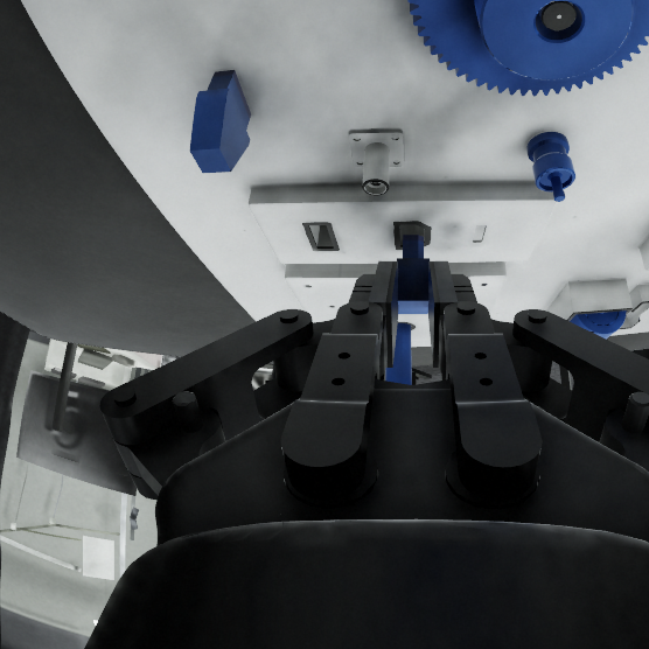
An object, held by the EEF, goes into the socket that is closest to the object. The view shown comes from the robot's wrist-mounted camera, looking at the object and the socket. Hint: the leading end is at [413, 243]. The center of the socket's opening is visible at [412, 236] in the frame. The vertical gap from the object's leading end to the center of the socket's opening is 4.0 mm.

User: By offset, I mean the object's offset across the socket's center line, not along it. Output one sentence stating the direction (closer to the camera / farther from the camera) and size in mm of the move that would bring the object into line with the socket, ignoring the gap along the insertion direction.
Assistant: Move it 1.6 mm farther from the camera.
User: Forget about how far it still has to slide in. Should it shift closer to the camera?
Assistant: No
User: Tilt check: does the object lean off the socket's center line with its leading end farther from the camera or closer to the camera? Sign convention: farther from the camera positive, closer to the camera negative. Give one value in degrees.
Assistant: -7
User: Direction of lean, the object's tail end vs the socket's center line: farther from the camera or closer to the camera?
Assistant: Farther
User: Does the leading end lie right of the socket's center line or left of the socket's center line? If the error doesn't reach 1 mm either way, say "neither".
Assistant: neither
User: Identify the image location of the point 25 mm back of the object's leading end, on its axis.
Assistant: [413, 304]
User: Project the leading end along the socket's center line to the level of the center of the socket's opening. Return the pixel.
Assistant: [413, 234]
